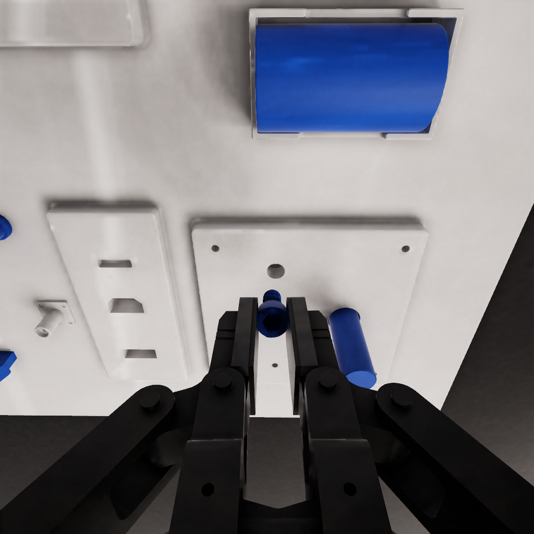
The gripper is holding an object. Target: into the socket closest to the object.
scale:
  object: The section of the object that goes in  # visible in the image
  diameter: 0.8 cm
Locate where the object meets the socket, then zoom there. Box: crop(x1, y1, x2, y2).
crop(200, 240, 340, 380)
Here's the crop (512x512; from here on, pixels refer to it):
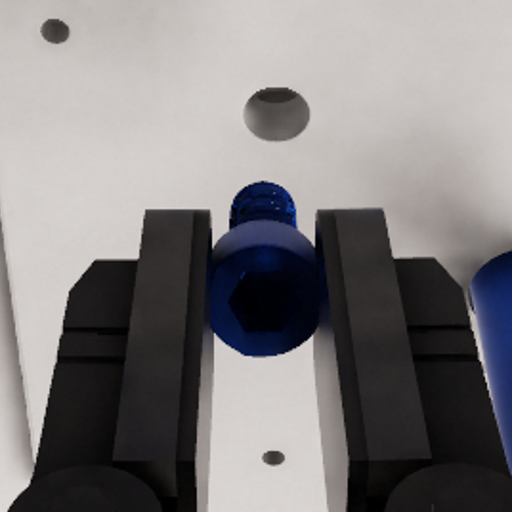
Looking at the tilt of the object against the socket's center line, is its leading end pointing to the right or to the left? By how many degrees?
0 degrees
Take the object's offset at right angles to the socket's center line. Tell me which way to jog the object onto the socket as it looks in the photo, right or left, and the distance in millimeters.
Right, 1.9 millimeters
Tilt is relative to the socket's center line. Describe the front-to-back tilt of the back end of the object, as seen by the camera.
Leaning toward the camera
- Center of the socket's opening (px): [276, 115]
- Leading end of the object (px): [262, 211]
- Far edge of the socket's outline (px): [276, 141]
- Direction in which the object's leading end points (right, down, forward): [0.01, -0.25, 0.97]
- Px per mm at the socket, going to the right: 7.4
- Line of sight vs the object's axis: 19 degrees
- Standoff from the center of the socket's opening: 20.7 mm
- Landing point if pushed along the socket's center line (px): [262, 115]
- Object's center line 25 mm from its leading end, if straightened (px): [263, 359]
